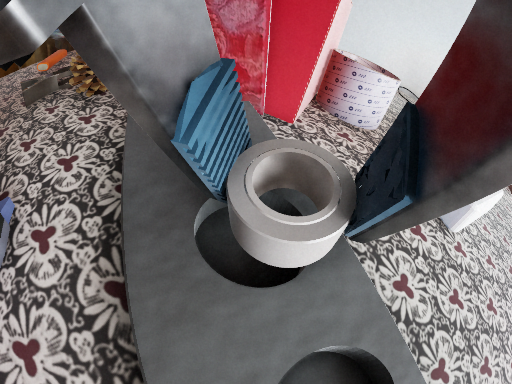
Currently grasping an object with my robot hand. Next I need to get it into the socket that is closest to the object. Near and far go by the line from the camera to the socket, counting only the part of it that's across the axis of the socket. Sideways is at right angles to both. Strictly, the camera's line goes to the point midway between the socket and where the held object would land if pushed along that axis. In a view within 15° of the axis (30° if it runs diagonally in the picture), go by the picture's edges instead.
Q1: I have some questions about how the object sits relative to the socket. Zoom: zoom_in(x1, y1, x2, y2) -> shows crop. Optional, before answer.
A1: zoom_in(160, 74, 470, 384)
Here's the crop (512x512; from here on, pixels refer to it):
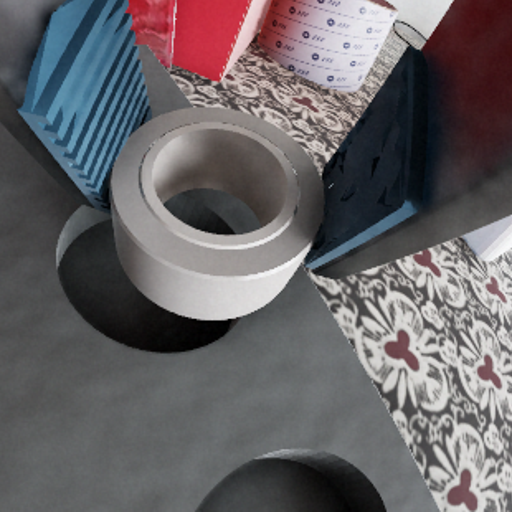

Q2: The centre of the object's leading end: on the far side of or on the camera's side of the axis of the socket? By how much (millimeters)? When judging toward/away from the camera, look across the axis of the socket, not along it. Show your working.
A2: Bottom at x=208, y=233, socket at x=158, y=258
Gap along the axis ≈ 6.6 mm
Pushed straight in, it lands at x=199, y=251
Its miss has a component of 23.2 px away from the camera
Scale that way ≈ 3.52 px/mm
Offset = 23.2 / 3.52 = 6.6 mm
So: Far side, 6.6 mm

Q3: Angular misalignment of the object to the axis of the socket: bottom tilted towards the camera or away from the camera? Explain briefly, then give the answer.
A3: If it were straight, the object would be seen about 44° from end-on
It's seen about 33° from end-on
Its top leans 44 - 33 = 11° towards the camera, so its bottom points away from the camera
So: Away

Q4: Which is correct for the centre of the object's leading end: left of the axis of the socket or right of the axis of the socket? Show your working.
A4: Bottom at x=208, y=233, socket at x=158, y=258
Gap along the axis ≈ 6.6 mm
Pushed straight in, it lands at x=199, y=251
Its miss has a component of 34.6 px right
Scale that way ≈ 4.53 px/mm
Offset = 34.6 / 4.53 = 7.6 mm
So: Right

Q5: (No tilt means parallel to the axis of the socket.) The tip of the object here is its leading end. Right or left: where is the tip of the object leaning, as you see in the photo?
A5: right
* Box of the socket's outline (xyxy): [56, 186, 251, 352]
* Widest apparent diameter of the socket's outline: 200 px
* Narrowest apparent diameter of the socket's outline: 160 px
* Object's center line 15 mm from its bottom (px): x=218, y=189
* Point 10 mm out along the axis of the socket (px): x=169, y=229
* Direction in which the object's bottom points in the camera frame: [-0.03, 0.61, 0.79]
